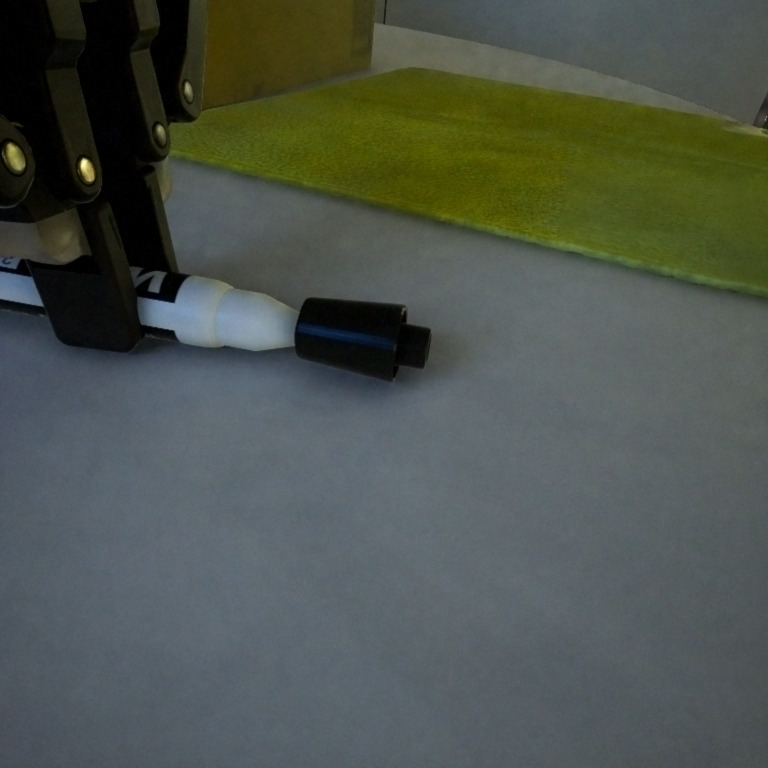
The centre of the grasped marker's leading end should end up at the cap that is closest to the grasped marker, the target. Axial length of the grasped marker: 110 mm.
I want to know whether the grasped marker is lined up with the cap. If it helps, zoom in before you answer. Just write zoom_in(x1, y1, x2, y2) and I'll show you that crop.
zoom_in(130, 200, 390, 460)
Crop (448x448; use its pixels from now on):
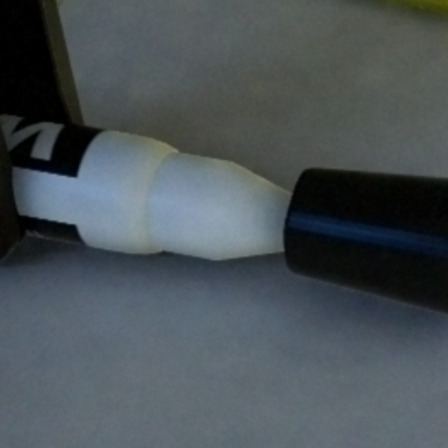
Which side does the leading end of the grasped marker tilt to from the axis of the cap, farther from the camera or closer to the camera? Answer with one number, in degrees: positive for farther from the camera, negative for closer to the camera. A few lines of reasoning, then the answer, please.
Leading end at (291, 223)
30 mm back along its center line: (94, 187)
If it were straight, that would be at (94, 189)
The difference has a component of 1.3 px closer to the camera
At about 3.18 px/mm, that's 1.3 / 3.18 = 0.4 mm
Its back end leans asin(0.4 / 30) = 1° that way, so its leading end points farther from the camera
=> 1
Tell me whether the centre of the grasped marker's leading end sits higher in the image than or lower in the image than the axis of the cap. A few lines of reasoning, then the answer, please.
Leading end at (291, 223), cap at (302, 221)
Gap along the axis ≈ 2.2 mm
Pushed straight in, it lands at (306, 226)
Its miss has a component of 4.3 px down in the image
Scale that way ≈ 7.05 px/mm
Offset = 4.3 / 7.05 = 0.6 mm
=> Lower
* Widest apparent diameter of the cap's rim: 103 px
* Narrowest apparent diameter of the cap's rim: 27 px
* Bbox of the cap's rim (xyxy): [286, 169, 317, 272]
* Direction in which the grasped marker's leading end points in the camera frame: [0.98, 0.19, -0.09]
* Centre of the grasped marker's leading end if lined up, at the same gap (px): (287, 218)
